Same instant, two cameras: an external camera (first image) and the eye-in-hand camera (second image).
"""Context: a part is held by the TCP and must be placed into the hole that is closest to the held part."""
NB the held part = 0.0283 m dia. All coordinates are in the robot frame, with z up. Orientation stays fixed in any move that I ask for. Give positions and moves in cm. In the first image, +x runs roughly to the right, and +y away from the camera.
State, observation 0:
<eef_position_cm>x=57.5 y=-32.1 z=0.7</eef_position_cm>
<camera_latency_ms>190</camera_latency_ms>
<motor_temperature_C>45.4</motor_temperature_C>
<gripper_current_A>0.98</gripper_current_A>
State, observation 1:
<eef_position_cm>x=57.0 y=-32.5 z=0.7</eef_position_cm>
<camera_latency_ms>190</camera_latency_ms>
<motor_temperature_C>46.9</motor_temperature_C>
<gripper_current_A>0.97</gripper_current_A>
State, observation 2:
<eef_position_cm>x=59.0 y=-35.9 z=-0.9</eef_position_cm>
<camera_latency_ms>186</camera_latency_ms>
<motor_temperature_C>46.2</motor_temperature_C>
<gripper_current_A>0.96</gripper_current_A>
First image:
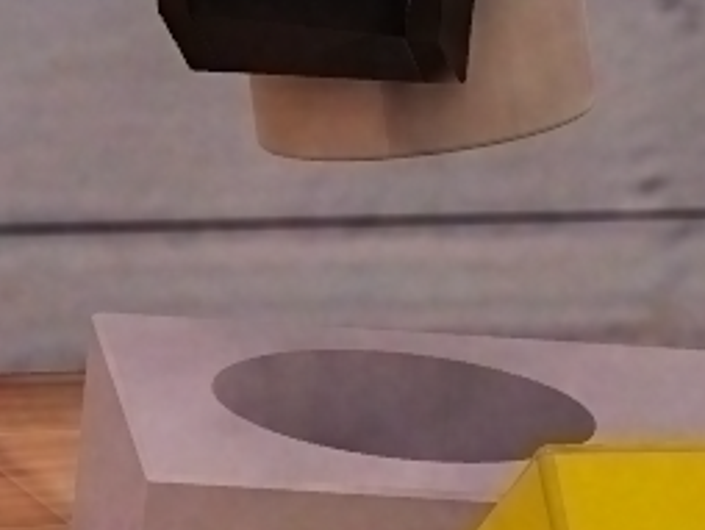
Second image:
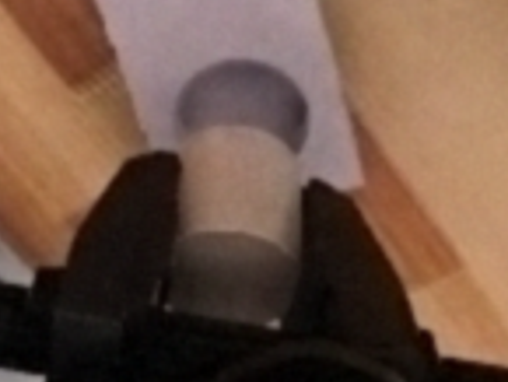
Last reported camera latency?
186 ms

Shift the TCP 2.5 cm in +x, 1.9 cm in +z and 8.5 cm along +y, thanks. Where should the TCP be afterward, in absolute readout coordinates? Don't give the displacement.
x=61.5 y=-27.4 z=1.0

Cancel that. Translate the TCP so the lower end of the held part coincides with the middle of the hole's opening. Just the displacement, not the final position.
x=0.1 y=-0.1 z=-2.4
